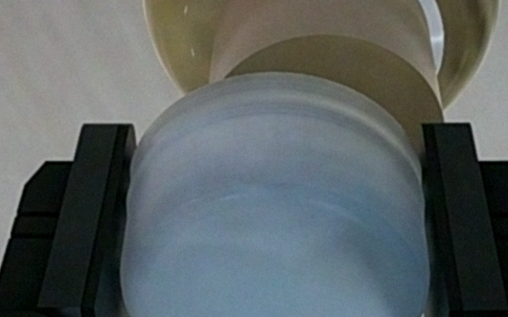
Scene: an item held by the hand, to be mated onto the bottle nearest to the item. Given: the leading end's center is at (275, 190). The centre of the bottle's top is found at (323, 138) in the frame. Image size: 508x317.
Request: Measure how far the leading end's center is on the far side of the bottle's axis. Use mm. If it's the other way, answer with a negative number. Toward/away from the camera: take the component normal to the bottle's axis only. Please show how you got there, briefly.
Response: Leading end at (275, 190), bottle at (323, 138)
Gap along the axis ≈ 10.2 mm
Pushed straight on, it lands at (276, 147)
Its miss has a component of 9.9 px away from the camera
Scale that way ≈ 5.56 px/mm
Offset = 9.9 / 5.56 = 1.8 mm
So: 1.8
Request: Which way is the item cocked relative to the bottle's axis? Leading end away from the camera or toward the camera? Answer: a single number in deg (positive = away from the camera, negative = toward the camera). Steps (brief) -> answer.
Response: Leading end at (275, 190)
20 mm back along its center line: (274, 294)
If it were straight, that would be at (272, 288)
The difference has a component of 5.9 px away from the camera
At about 5.96 px/mm, that's 5.9 / 5.96 = 1.0 mm
Its rear end leans asin(1.0 / 20) = 3° that way, so its leading end points toward the camera
So: -3
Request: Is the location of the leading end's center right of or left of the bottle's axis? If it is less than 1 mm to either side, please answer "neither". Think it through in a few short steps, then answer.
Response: Leading end at (275, 190), bottle at (323, 138)
Gap along the axis ≈ 10.2 mm
Pushed straight on, it lands at (276, 147)
Its miss has a component of 46.3 px left
Scale that way ≈ 6.84 px/mm
Offset = 46.3 / 6.84 = 6.8 mm
So: Left
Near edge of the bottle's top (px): (325, 33)
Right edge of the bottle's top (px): (445, 139)
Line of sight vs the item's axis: 41°
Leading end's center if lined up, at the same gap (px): (324, 181)
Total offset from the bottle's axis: 7.0 mm
